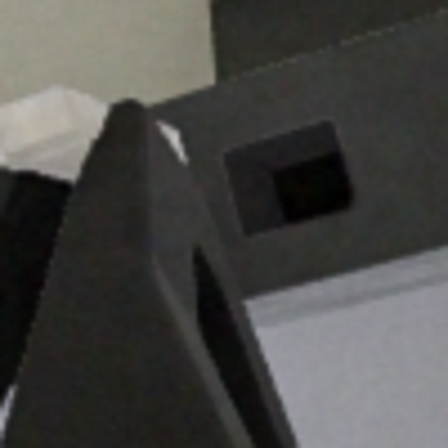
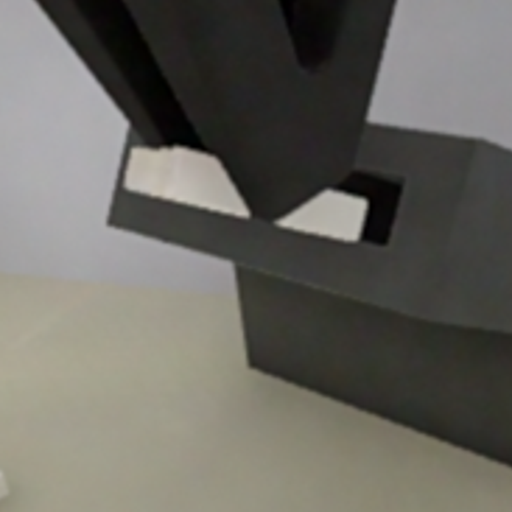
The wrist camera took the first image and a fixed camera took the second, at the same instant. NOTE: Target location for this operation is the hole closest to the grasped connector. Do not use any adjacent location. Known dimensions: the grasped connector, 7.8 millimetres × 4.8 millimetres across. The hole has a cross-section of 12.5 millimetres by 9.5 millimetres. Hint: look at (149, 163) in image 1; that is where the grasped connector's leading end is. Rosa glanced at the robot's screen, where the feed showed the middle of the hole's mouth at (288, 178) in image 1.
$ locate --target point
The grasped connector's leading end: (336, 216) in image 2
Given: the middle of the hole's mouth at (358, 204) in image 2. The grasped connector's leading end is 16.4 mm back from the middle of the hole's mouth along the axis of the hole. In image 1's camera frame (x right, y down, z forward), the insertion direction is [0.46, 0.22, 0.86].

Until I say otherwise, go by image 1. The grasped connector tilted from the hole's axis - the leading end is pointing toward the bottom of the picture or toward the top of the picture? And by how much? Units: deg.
0°
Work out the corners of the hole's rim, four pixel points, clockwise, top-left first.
(221, 152), (332, 118), (357, 206), (244, 238)
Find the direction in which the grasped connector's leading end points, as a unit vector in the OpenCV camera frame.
[0.46, 0.21, 0.87]
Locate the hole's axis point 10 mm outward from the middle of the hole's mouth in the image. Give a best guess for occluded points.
(260, 167)
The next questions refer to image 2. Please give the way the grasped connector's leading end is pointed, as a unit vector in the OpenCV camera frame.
[0.72, 0.08, 0.69]
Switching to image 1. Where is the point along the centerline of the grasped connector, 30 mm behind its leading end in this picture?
(30, 126)
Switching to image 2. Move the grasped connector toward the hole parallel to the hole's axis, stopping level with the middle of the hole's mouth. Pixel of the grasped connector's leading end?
(411, 234)
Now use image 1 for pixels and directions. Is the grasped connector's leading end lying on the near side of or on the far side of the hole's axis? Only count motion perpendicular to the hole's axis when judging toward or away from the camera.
Far side
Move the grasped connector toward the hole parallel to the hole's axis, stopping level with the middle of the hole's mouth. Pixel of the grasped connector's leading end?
(201, 181)
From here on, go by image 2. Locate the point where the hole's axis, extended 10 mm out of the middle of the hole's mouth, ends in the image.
(313, 192)
